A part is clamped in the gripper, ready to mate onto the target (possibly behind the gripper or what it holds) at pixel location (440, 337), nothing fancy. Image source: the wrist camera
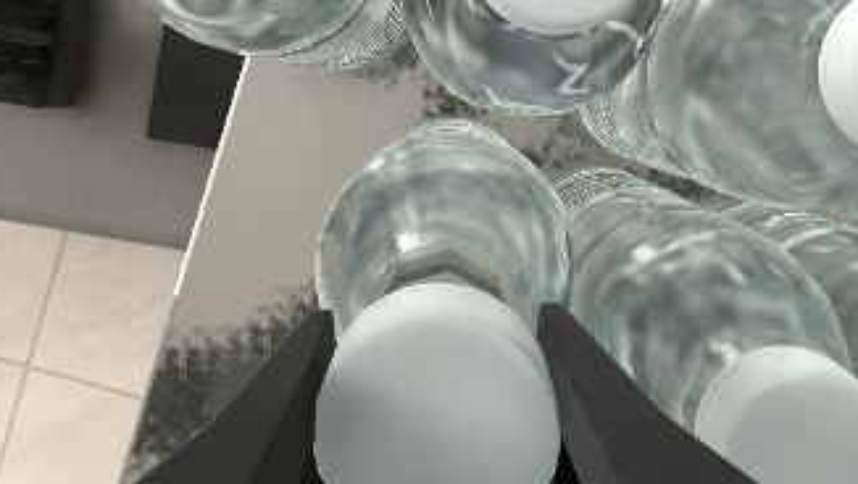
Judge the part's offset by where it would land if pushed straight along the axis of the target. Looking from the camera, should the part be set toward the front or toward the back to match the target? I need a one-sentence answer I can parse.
It should be set toward the front.
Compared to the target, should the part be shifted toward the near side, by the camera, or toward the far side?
Toward the near side, 1.5 mm.
